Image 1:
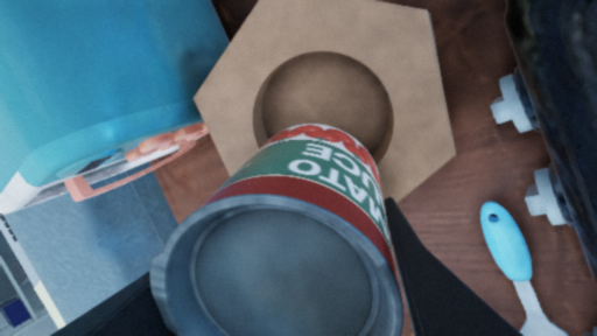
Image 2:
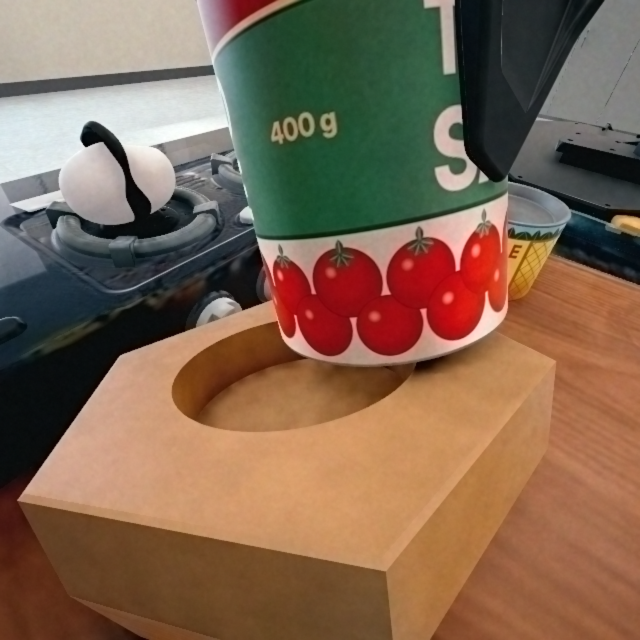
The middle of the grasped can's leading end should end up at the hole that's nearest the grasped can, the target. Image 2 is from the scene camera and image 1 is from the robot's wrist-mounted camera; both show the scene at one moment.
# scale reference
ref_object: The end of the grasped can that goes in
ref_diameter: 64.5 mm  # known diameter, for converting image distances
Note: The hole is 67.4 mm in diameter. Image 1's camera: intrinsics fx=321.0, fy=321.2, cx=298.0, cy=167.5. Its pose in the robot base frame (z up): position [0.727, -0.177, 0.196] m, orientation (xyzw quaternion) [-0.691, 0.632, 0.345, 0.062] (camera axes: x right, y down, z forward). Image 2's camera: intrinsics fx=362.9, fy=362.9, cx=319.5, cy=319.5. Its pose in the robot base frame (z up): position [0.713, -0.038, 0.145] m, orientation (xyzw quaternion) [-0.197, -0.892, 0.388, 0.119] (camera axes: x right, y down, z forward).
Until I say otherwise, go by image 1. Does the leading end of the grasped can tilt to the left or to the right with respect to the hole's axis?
right
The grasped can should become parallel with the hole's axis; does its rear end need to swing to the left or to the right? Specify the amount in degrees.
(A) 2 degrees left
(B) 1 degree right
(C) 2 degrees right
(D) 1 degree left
C
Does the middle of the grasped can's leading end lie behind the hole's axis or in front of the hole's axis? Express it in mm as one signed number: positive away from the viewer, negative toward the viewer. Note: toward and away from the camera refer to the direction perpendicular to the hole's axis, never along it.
29.5
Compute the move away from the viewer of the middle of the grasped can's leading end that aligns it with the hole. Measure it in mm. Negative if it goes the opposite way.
-29.5
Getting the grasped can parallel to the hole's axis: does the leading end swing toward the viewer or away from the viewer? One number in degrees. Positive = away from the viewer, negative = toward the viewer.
-4
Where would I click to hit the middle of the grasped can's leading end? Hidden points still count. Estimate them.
(313,187)
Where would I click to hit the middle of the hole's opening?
(320,126)
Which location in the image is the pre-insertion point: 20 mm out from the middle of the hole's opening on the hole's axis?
(316,139)
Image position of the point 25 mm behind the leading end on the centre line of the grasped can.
(305,210)
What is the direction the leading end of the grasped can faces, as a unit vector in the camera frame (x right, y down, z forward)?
[0.17, -0.34, 0.93]
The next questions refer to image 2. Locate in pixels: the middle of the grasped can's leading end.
(386,311)
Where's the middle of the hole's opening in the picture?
(295,356)
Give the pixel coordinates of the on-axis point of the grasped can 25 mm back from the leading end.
(376,227)
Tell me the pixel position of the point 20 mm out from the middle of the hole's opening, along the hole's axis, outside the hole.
(283,288)
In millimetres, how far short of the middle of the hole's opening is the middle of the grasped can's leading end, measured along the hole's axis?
6.5 mm
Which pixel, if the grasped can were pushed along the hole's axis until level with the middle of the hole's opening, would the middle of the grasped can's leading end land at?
(388,331)
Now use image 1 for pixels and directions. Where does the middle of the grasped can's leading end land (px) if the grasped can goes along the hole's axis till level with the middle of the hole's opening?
(314,181)
